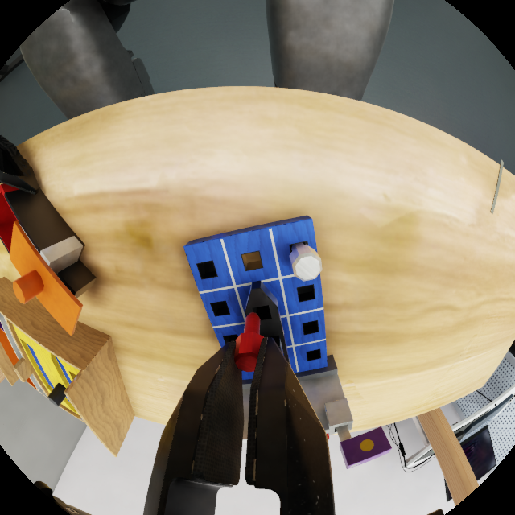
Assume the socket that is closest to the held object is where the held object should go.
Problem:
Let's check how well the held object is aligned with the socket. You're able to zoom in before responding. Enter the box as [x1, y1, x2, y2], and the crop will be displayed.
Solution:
[190, 270, 300, 380]
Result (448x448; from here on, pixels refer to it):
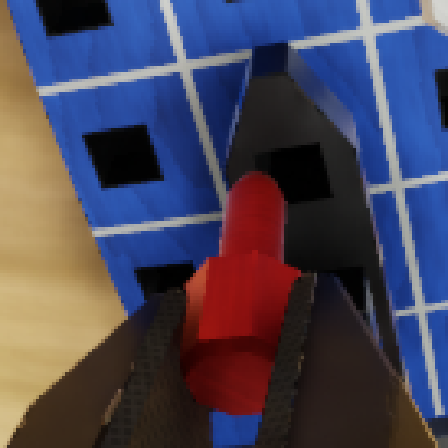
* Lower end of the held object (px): (257, 185)
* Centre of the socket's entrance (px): (293, 176)
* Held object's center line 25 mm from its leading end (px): (242, 368)
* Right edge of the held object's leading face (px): (280, 186)
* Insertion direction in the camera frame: [0.03, -0.34, 0.94]
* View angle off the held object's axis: 41 degrees
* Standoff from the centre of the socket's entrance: 2.9 mm
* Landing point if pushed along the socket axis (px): (258, 170)
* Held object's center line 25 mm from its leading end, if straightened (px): (244, 349)

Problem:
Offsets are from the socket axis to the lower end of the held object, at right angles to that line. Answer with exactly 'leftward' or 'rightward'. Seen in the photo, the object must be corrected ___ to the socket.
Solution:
rightward

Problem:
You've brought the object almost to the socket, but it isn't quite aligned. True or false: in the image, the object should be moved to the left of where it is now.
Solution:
False

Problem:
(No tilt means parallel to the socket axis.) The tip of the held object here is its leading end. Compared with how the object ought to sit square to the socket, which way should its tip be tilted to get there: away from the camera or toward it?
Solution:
Away from the camera

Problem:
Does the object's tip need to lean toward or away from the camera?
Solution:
It needs to lean away from the camera.

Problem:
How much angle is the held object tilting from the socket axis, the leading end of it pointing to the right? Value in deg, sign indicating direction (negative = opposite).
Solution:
0

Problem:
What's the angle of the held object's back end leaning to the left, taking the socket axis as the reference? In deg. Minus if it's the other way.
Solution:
0

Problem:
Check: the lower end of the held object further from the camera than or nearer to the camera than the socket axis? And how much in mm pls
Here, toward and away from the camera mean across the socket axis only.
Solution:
Nearer, 0.5 mm

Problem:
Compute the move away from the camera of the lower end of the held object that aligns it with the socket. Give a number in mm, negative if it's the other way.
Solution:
0.5
